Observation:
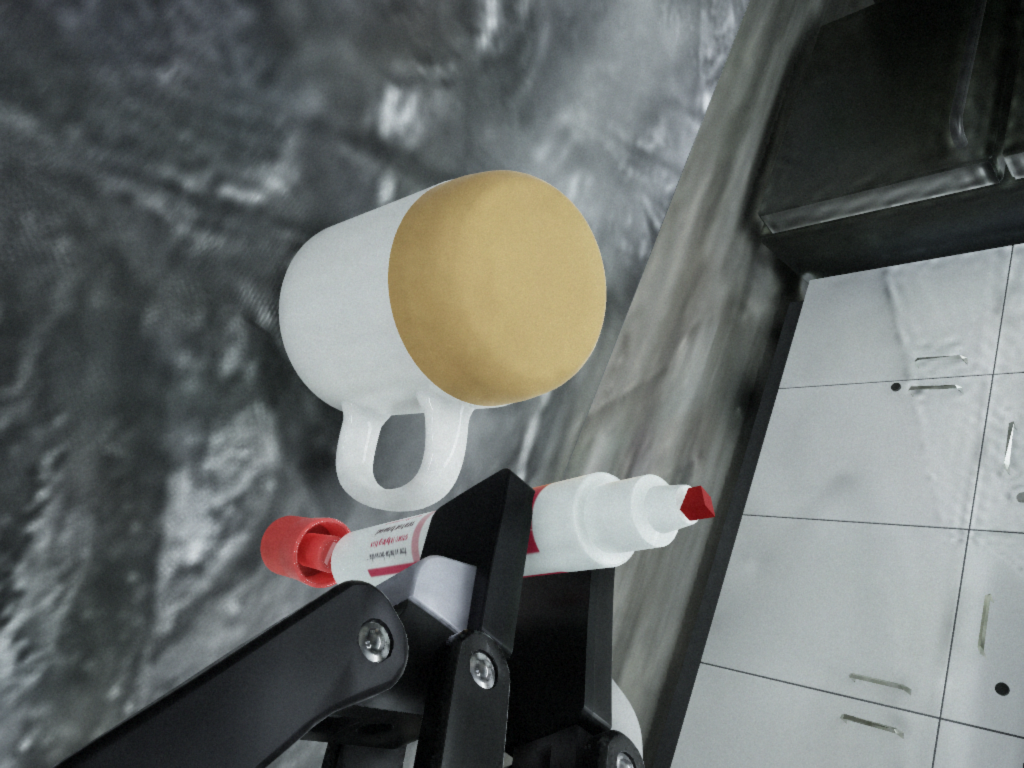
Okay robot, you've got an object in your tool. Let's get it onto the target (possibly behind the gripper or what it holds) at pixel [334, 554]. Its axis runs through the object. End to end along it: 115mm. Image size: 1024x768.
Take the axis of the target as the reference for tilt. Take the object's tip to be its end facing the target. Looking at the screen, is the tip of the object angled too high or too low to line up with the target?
Too low
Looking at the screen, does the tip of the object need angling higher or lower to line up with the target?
Higher
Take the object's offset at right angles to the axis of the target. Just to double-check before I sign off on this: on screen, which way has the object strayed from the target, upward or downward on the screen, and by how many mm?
Downward, 0.8 mm
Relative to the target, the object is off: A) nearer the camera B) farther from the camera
B
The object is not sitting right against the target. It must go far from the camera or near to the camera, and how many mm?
Near to the camera, by 5.5 mm.
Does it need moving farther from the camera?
No.
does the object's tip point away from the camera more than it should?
yes
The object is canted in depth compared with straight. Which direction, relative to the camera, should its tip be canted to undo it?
Toward the camera
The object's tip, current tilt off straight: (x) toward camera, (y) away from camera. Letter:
y
